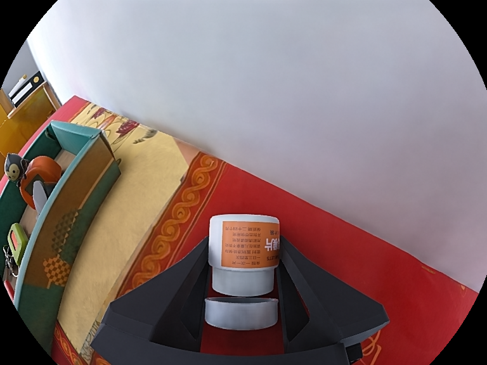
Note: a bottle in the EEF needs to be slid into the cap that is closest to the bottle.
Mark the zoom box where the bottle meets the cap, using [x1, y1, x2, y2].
[160, 180, 310, 330]
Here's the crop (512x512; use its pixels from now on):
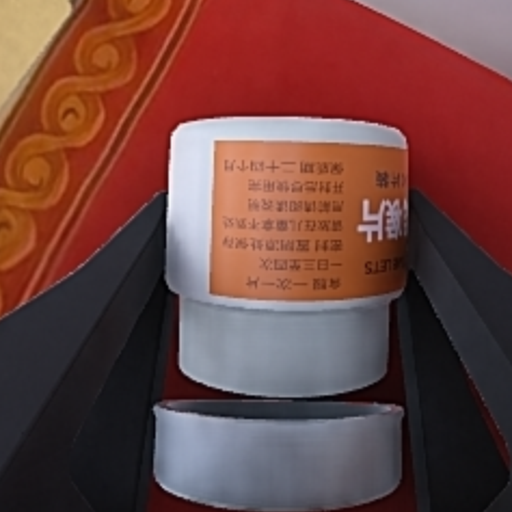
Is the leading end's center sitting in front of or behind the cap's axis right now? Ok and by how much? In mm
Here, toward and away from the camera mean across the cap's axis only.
Unclear from this view: somewhere between 11.0 mm in front and 7.0 mm behind. I'd look again from closer, or from another side.
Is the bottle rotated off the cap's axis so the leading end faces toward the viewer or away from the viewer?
Away
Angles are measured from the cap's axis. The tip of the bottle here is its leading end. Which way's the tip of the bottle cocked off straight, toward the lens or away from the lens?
Away
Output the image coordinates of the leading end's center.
(283, 365)
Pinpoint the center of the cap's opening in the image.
(278, 409)
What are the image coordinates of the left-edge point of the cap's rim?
(168, 403)
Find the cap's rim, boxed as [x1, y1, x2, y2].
[166, 400, 389, 420]
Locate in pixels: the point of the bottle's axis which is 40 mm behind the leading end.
(288, 141)
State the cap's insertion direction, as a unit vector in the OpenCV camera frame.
[-0.02, 0.84, -0.54]
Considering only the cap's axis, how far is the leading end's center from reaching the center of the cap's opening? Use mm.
8.0 mm
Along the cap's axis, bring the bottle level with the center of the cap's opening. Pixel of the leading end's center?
(282, 409)
